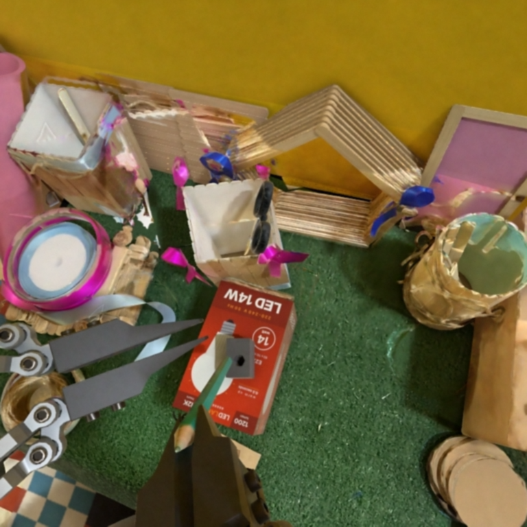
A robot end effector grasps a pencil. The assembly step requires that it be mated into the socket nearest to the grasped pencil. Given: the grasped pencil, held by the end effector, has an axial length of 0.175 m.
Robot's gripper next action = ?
Swing the pencil's back end 7° to the left and 13° toward the top of the picture, pivoting on its leading end. Shift the pencil 2.8 mm to the right and 2.9 mm toward the top of the picture. Then push it straight in.
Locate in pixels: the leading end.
(227, 361)
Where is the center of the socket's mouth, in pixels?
(239, 360)
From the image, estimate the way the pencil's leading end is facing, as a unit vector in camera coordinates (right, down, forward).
[0.00, 0.09, 1.00]
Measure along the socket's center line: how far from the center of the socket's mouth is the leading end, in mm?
Hard to tell from nearly end-on: about 23 to 57 mm. A look from the side would help.
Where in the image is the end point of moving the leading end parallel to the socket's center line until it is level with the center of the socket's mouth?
(235, 364)
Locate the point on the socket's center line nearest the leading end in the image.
(231, 357)
